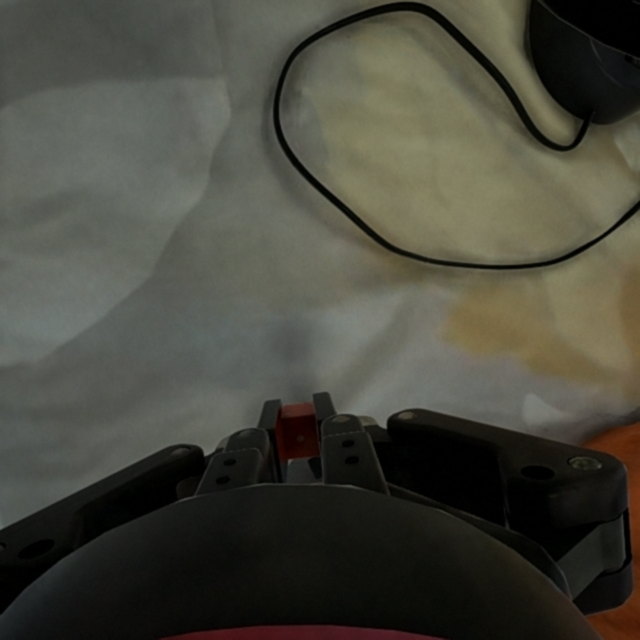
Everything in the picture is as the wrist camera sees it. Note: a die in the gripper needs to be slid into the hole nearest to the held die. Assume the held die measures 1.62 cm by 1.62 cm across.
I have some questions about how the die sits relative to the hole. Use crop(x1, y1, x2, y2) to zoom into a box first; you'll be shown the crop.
crop(240, 390, 380, 530)
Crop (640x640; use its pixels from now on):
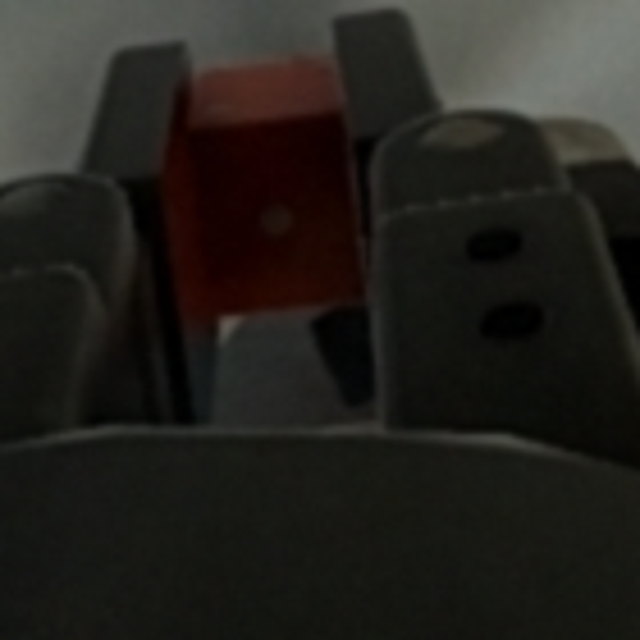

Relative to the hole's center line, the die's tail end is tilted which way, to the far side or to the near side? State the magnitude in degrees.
1.2° to the far side

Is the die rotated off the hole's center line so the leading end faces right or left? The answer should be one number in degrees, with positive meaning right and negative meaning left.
-14.9

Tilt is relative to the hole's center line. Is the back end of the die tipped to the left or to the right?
right

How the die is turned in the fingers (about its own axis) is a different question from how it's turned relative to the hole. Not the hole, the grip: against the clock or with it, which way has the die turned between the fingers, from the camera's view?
with

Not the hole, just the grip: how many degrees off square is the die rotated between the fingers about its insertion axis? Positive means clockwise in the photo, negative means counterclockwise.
7.0°

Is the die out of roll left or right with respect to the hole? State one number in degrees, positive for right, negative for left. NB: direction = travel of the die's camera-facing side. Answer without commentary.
-17.1

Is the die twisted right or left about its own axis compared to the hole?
Left

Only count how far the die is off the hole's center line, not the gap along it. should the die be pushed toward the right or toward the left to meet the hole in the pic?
toward the right

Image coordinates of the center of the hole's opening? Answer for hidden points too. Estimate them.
(418, 317)

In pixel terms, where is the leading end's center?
(302, 272)

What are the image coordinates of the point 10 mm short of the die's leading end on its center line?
(284, 159)

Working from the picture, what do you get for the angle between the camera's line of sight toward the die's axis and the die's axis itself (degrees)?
66.7

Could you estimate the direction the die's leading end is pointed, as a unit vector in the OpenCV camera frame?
[0.15, 0.98, 0.14]

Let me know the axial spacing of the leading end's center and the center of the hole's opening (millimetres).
9.3

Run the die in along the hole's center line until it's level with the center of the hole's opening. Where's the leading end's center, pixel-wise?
(345, 365)
